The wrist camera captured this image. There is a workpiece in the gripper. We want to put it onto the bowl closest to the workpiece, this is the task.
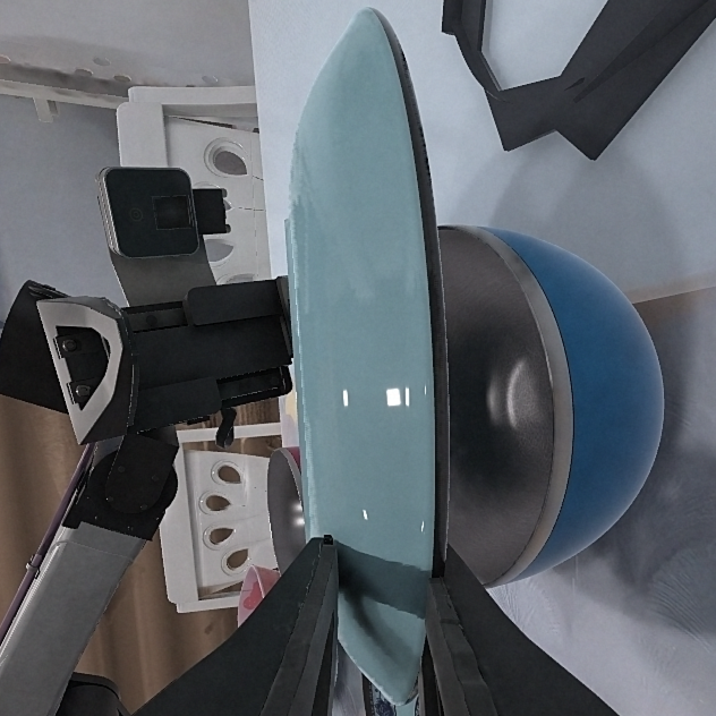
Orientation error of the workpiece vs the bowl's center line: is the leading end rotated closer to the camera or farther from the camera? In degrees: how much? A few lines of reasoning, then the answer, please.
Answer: If it were straight, the workpiece would be seen about 67° from end-on
It's seen about 82° from end-on
Its back end leans 82 - 67 = 15° farther from the camera, so its leading end points closer to the camera
Final answer: closer, 15°
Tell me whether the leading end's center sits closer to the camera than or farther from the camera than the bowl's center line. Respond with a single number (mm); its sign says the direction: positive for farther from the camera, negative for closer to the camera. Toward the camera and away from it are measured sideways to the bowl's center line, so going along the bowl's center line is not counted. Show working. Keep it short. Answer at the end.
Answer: Leading end at [362, 383], bowl at [423, 413]
Gap along the axis ≈ 25.3 mm
Pushed straight on, it lands at [431, 379]
Its miss has a component of 9.6 px closer to the camera
Scale that way ≈ 1.51 px/mm
Offset = 9.6 / 1.51 = 6.4 mm
Final answer: -6.4
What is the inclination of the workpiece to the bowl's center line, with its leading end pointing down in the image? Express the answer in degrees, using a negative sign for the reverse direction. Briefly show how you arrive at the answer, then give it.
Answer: Leading end at [362, 383]
20 mm back along its center line: [299, 386]
If it were straight, that would be at [301, 387]
The difference has a component of 1.0 px up in the image
At about 3.26 px/mm, that's 1.0 / 3.26 = 0.3 mm
Its back end leans asin(0.3 / 20) = 1° that way, so its leading end points down in the image
Final answer: 1
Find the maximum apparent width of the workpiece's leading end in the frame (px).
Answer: 694 px
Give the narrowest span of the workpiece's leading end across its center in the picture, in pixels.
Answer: 114 px
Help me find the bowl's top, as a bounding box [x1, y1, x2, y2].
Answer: [356, 225, 555, 592]
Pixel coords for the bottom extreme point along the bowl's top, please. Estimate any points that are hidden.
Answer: [434, 583]
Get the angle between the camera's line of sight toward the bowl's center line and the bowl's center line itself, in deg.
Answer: 60°
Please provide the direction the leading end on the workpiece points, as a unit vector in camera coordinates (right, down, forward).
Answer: [0.99, -0.07, 0.11]
